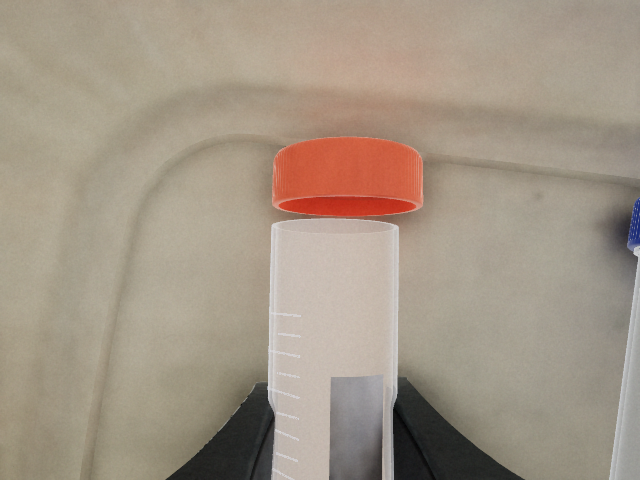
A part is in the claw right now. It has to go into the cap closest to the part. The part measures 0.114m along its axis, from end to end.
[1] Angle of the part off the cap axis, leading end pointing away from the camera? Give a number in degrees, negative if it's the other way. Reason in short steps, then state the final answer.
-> Leading end at (334, 227)
50 mm back along its center line: (331, 446)
If it were straight, that would be at (332, 444)
The difference has a component of 1.9 px toward the camera
At about 1.61 px/mm, that's 1.9 / 1.61 = 1.2 mm
Its rear end leans asin(1.2 / 50) = 1° that way, so its leading end points away from the camera
So: 1

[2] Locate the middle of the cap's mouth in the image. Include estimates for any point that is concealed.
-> (346, 207)

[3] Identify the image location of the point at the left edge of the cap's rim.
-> (278, 206)

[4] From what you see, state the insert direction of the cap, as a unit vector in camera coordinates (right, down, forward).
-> [0.01, -1.00, 0.07]

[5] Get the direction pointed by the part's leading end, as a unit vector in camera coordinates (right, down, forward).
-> [0.02, -1.00, 0.09]

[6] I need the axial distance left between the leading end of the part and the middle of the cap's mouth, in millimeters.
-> 4.6 mm

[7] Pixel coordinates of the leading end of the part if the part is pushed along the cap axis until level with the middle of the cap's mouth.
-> (335, 208)

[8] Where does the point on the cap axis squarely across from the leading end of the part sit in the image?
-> (346, 226)
